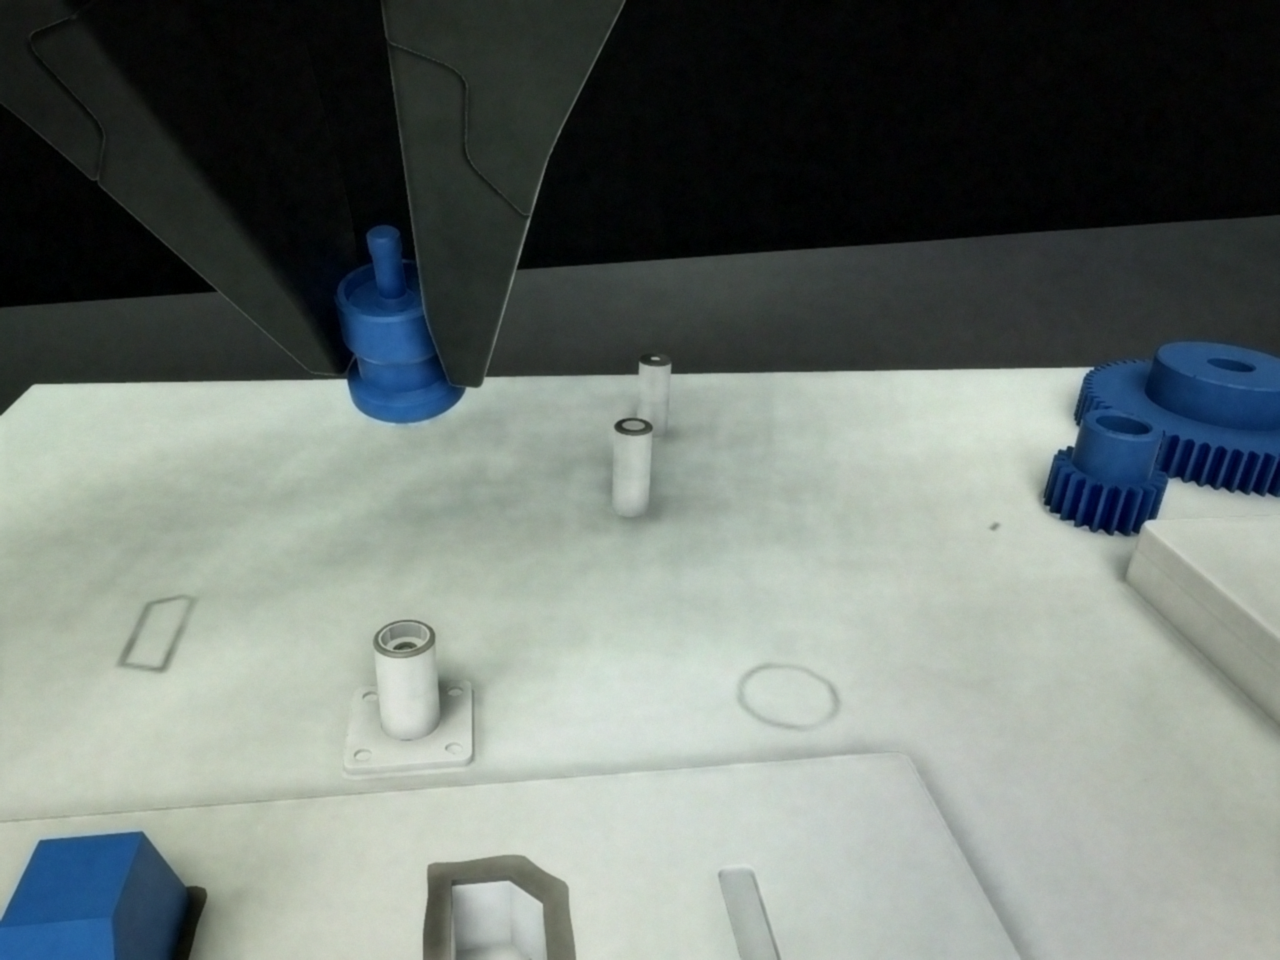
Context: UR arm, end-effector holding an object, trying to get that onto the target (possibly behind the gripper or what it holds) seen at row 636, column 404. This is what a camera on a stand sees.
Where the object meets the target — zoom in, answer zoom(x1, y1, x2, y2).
zoom(50, 120, 810, 880)
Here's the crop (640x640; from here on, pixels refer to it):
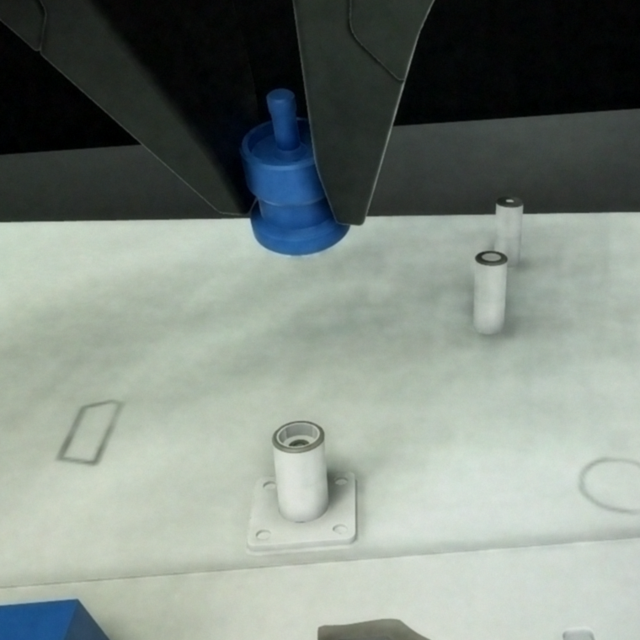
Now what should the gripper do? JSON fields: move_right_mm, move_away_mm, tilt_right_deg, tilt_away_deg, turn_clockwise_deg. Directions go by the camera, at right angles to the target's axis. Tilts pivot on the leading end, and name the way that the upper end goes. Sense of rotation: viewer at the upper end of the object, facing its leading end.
{"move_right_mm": -3.1, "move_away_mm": -5.2, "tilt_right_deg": 5, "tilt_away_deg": 15, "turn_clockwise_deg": 0}
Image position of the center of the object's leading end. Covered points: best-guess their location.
(302, 226)
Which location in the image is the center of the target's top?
(298, 434)
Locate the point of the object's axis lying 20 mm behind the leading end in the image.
(282, 109)
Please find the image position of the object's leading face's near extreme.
(306, 257)
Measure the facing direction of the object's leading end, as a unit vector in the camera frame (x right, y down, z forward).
[-0.02, 0.73, 0.68]
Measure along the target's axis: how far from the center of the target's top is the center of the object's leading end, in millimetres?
34.4 mm
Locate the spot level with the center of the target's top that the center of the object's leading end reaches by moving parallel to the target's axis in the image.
(315, 414)
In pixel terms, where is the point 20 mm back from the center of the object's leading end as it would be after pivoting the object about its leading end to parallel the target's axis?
(293, 94)
